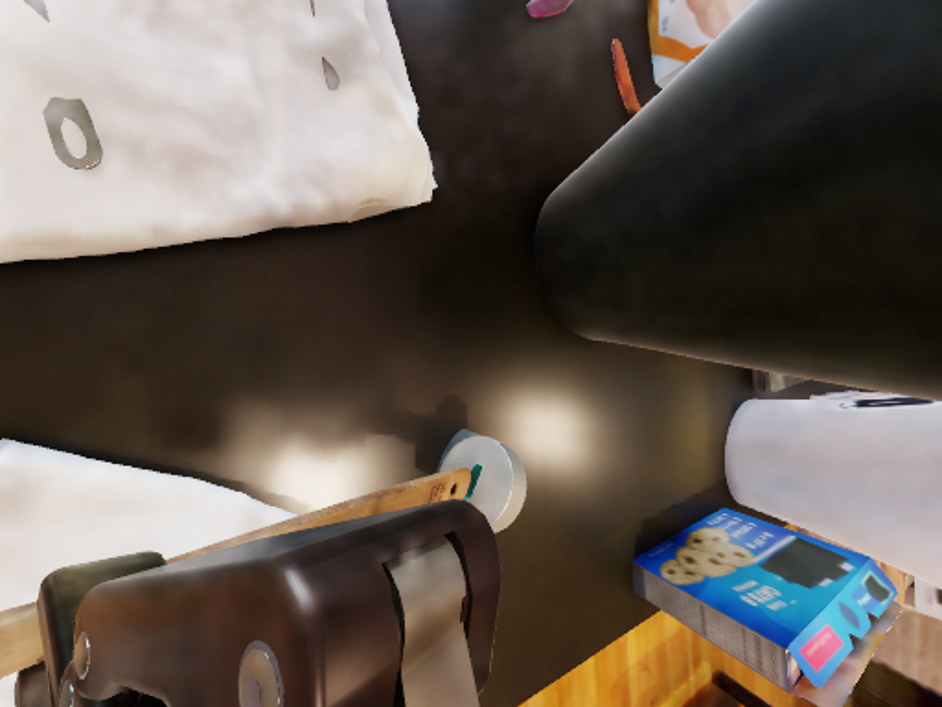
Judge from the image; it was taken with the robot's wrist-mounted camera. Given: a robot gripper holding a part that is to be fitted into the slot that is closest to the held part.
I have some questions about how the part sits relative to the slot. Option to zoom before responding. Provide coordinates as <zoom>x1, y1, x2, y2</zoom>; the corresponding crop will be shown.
<zoom>360, 390, 550, 580</zoom>
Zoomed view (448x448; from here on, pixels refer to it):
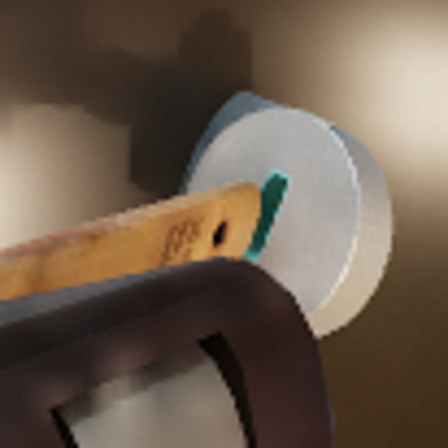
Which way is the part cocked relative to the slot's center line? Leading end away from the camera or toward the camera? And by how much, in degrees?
away, 10°
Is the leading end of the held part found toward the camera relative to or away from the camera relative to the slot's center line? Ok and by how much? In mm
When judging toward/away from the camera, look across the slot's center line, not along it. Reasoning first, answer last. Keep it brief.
Leading end at x=248, y=216, slot at x=263, y=214
Gap along the axis ≈ 1.9 mm
Pushed straight in, it lands at x=252, y=217
Its miss has a component of 10.3 px away from the camera
Scale that way ≈ 2.85 px/mm
Offset = 10.3 / 2.85 = 3.6 mm
Answer: away, 3.6 mm
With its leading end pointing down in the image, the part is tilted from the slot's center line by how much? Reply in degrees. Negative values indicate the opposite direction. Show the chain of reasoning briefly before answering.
Leading end at x=248, y=216
50 mm back along its center line: x=142, y=255
If it were straight, that would be at x=129, y=181
The difference has a component of 66.3 px down in the image
At about 4.49 px/mm, that's 66.3 / 4.49 = 14.8 mm
Its tail end leans asin(14.8 / 50) = 17° that way, so its leading end points up in the image
Answer: -17
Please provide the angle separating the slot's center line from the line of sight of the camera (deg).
36°
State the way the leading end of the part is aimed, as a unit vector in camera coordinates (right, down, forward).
[0.48, 0.12, 0.87]
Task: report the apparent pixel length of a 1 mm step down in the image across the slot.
3.7
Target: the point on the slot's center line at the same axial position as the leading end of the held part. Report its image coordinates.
x=259, y=213
